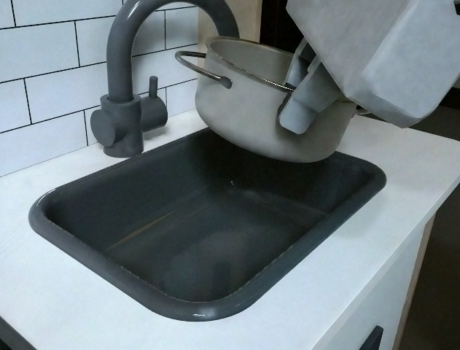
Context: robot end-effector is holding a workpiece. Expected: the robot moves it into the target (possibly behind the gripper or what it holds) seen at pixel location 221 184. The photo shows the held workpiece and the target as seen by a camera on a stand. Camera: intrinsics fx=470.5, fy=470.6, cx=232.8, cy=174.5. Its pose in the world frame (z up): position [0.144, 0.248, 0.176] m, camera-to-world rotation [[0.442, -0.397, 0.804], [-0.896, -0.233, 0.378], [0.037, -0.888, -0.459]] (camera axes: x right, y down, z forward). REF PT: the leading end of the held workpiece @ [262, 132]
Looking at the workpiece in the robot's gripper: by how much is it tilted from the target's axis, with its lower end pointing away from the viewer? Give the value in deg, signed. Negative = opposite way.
-1

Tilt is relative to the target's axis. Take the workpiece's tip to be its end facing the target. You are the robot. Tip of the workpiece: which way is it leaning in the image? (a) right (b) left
b

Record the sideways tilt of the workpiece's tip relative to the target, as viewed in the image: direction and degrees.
Left, 15°

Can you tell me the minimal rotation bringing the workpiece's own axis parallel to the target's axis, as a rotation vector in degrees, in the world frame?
[-13, -7, 0]

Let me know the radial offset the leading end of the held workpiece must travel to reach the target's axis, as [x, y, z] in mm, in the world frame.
[-29.9, 18.3, 0.0]

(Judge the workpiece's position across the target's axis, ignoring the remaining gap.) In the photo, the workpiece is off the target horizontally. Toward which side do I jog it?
The left side

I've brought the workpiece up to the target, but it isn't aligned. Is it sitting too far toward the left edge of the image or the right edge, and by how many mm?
The right edge, 28.9 mm

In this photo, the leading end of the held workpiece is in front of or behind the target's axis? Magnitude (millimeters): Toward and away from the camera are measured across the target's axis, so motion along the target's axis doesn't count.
behind, 19.8 mm

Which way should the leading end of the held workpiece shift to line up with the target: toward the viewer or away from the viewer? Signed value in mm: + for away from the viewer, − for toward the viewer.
-19.8

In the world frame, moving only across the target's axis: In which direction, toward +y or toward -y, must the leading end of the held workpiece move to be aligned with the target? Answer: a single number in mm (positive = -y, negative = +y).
-18.3

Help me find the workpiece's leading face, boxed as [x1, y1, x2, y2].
[200, 105, 321, 164]

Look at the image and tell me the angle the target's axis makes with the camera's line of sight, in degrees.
61°

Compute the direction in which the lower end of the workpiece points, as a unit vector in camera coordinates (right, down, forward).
[-0.30, 0.85, 0.43]

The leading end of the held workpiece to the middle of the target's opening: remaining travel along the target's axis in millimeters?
36.3 mm

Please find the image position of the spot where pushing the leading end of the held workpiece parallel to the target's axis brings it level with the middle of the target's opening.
[259, 174]

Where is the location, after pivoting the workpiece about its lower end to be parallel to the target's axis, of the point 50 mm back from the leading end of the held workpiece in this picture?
[266, 67]

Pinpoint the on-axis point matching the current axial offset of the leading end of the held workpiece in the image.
[222, 140]
